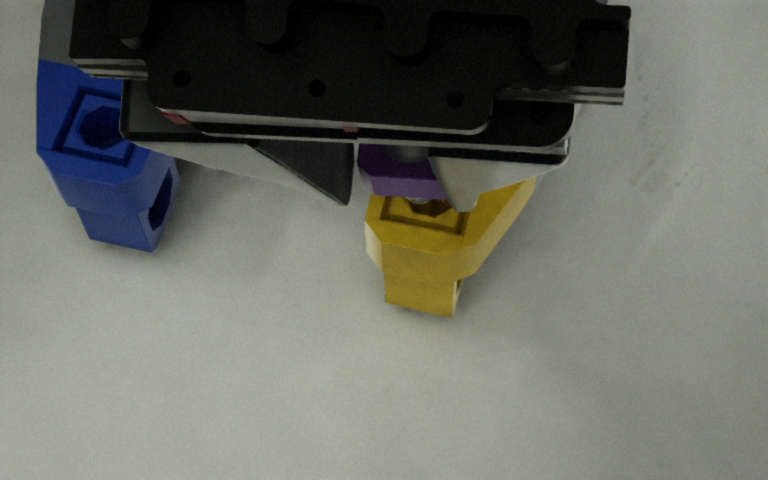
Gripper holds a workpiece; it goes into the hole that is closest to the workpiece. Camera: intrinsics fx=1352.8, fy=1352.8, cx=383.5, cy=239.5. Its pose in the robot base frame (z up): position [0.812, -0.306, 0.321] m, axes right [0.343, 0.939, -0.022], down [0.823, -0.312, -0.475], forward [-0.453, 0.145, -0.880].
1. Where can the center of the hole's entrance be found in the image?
(430, 191)
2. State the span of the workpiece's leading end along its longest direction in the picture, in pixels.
27
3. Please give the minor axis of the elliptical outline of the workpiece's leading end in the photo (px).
25
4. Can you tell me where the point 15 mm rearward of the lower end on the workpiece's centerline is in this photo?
(416, 168)
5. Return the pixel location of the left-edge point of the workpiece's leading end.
(407, 193)
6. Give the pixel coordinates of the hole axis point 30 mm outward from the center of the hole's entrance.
(431, 122)
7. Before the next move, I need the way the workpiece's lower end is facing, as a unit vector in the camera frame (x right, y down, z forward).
[0.09, 0.35, 0.93]
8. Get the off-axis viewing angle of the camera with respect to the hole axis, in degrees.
30
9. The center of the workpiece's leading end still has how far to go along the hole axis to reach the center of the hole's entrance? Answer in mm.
7 mm
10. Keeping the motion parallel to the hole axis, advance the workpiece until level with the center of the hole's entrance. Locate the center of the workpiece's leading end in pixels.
(420, 209)
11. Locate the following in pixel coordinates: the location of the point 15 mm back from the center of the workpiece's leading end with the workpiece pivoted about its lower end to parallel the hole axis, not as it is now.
(421, 159)
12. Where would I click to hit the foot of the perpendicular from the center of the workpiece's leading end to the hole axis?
(430, 176)
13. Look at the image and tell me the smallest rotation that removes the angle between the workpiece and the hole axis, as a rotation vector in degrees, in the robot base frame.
[-6, -6, 0]
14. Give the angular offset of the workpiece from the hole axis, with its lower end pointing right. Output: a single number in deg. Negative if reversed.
+3
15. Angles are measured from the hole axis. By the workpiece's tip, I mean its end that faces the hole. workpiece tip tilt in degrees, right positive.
3
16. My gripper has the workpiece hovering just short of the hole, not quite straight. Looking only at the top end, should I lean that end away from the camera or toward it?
Away from the camera.
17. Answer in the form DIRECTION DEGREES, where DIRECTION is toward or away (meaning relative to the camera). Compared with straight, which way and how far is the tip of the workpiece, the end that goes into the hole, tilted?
away 8
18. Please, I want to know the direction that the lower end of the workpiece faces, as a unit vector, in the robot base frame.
[-0.11, 0.11, -0.99]
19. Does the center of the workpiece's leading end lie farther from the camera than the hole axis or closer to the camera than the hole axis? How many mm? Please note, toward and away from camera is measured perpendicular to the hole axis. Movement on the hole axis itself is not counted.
5 mm closer
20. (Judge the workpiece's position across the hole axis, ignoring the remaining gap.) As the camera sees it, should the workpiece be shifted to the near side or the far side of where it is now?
the far side
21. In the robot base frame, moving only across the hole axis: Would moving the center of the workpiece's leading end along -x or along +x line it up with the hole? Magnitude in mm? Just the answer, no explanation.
4 mm -x
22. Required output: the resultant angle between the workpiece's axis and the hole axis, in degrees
9
